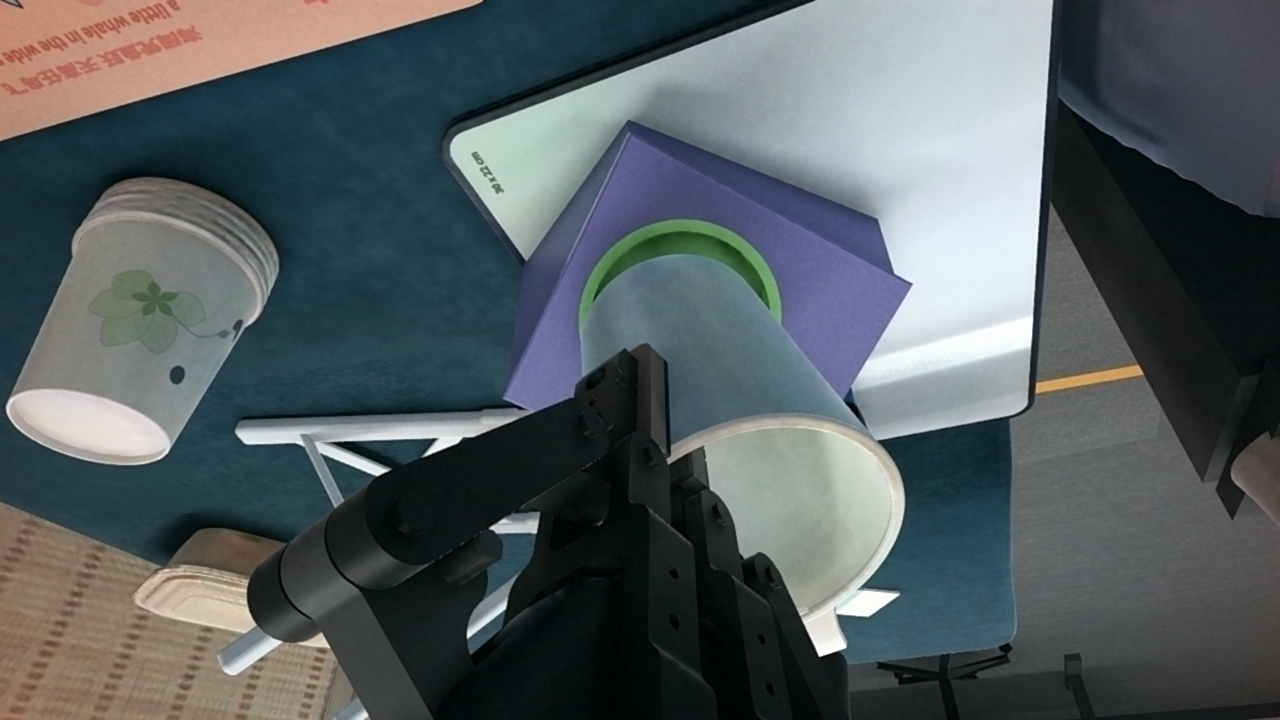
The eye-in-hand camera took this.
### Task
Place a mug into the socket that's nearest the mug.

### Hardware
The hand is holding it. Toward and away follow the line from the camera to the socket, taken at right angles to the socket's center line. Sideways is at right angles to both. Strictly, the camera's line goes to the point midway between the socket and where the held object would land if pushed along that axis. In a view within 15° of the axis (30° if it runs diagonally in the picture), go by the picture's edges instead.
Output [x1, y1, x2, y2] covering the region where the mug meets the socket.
[350, 150, 820, 620]
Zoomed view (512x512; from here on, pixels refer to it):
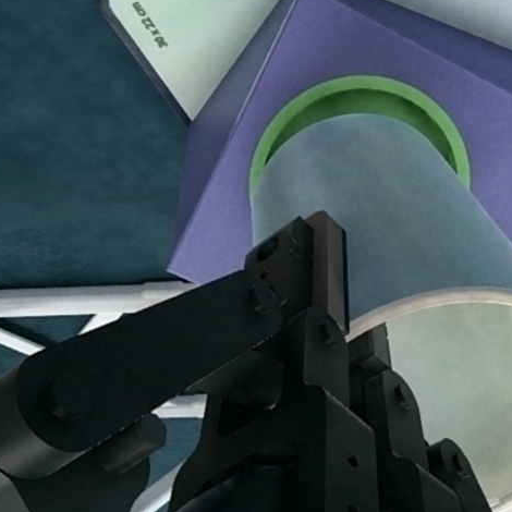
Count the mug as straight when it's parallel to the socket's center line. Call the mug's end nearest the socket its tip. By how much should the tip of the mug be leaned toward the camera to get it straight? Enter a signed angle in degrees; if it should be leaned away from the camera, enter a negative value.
-17°
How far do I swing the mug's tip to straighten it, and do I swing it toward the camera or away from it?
17°, away from the camera
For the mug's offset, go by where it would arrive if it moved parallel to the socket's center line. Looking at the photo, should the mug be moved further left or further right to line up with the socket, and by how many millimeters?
Further right, 5 mm
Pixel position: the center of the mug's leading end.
(349, 201)
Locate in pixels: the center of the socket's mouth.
(360, 188)
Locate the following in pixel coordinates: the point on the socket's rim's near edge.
(317, 99)
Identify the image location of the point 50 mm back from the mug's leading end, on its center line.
(386, 294)
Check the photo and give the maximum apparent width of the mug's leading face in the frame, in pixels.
196 px
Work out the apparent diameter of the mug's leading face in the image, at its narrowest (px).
163 px
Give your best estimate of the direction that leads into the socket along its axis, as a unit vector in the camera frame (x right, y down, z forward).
[-0.07, -0.28, 0.96]
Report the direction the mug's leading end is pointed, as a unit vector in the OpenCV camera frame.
[-0.16, -0.54, 0.82]
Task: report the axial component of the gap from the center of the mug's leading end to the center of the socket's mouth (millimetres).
10 mm
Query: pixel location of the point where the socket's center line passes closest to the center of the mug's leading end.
(364, 195)
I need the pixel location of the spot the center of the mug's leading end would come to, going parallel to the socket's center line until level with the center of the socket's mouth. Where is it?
(346, 194)
